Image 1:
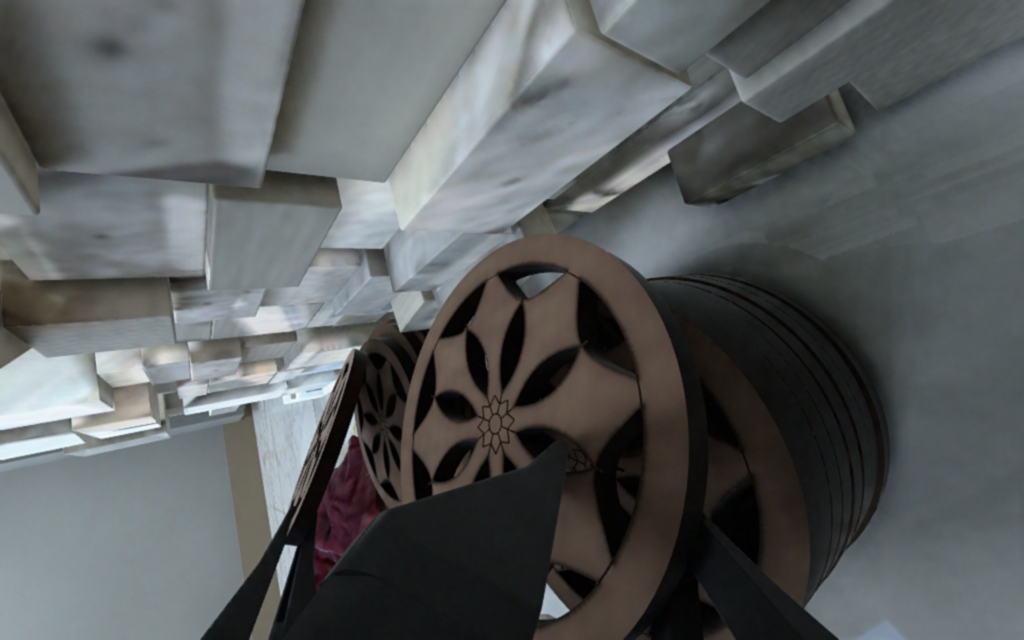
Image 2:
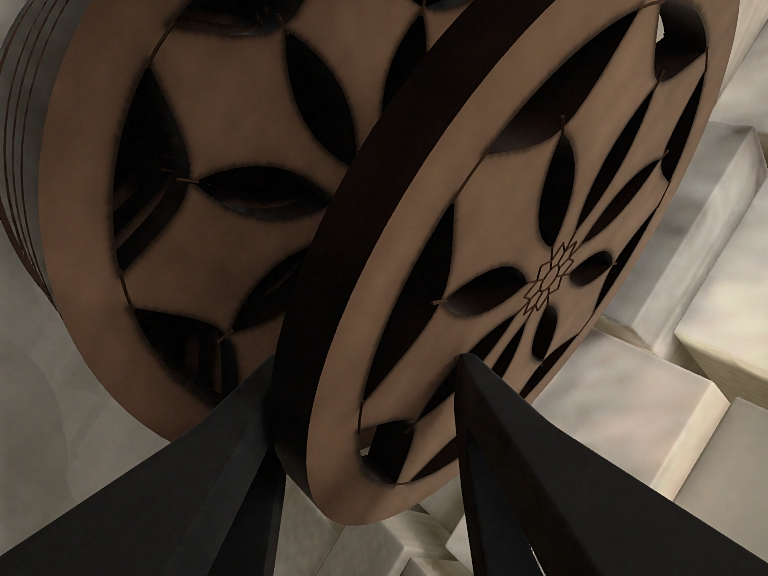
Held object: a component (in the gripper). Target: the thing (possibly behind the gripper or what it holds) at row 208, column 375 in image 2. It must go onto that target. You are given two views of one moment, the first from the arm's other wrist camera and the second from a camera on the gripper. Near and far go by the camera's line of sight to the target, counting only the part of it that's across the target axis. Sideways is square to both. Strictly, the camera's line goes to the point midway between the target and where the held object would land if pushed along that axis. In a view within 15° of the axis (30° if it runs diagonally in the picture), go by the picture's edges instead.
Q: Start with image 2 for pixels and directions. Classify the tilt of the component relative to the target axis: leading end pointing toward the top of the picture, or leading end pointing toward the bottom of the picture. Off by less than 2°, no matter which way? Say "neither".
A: Up
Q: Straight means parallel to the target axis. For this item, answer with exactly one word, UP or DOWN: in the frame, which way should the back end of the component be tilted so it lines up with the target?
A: UP
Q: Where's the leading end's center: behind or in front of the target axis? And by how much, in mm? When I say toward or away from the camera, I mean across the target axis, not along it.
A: Behind, 23.4 mm
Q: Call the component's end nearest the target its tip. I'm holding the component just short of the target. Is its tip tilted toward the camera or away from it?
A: Toward the camera.
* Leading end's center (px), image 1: [516, 425]
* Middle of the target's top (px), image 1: [591, 467]
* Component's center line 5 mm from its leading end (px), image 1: [505, 424]
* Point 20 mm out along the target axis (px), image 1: [553, 486]
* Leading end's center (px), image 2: [514, 256]
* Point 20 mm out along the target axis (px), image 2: [432, 231]
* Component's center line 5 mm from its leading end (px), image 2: [532, 267]
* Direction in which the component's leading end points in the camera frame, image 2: [-0.70, -0.52, 0.49]
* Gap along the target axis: 23.8 mm
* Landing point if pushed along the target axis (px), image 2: [444, 228]
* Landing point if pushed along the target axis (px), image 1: [562, 409]
